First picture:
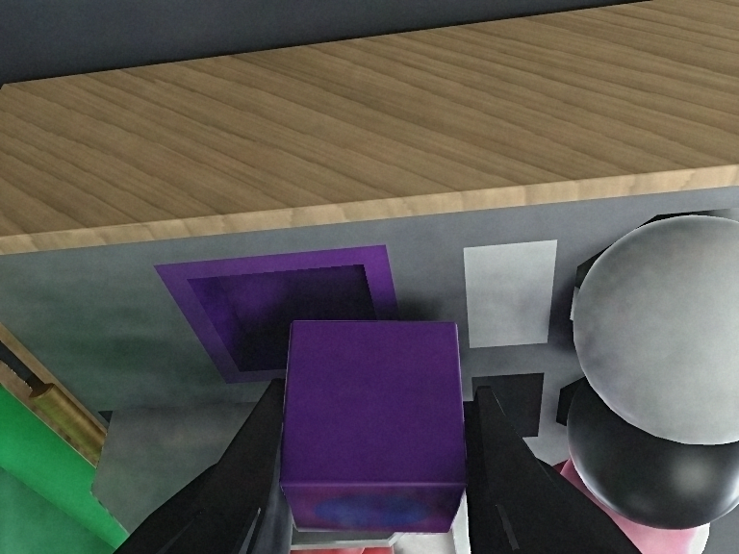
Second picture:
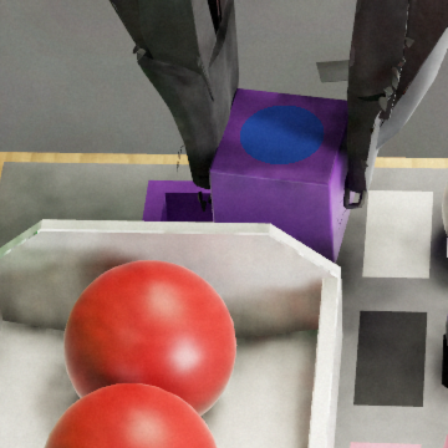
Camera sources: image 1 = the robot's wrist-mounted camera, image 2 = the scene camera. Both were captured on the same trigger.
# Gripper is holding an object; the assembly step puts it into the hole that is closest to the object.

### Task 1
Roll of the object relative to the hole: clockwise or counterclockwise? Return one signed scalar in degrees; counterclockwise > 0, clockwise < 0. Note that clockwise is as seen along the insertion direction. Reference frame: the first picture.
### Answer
-7
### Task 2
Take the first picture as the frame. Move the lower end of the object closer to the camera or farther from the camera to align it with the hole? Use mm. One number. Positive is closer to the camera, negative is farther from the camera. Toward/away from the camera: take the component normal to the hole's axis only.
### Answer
-1.2
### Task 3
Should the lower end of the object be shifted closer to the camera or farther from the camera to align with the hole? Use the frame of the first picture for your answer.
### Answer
Farther
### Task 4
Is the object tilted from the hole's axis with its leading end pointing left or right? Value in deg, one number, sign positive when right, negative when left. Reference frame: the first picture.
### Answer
-1
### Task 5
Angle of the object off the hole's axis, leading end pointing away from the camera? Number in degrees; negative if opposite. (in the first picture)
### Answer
-5
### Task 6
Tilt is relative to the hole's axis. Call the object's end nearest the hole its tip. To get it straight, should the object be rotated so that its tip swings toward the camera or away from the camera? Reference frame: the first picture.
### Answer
Away from the camera
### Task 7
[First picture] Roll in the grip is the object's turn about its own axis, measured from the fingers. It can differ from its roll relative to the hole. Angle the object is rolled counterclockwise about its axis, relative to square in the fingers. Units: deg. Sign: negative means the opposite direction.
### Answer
0
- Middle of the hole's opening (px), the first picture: (295, 323)
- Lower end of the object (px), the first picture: (373, 357)
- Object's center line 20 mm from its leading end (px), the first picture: (372, 496)
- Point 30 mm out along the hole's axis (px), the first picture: (274, 522)
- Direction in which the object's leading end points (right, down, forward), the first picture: [0.01, -0.83, 0.56]
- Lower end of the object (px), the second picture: (287, 219)
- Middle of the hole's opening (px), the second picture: (225, 237)
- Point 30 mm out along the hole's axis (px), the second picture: (217, 112)
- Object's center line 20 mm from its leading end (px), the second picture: (282, 142)
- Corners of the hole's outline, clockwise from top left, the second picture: (165, 191), (299, 195), (287, 284), (149, 280)
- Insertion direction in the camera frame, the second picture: [0.09, 0.73, 0.68]
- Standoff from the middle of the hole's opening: 6.0 mm
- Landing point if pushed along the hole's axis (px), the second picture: (288, 243)
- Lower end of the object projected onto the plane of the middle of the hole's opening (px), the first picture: (374, 323)
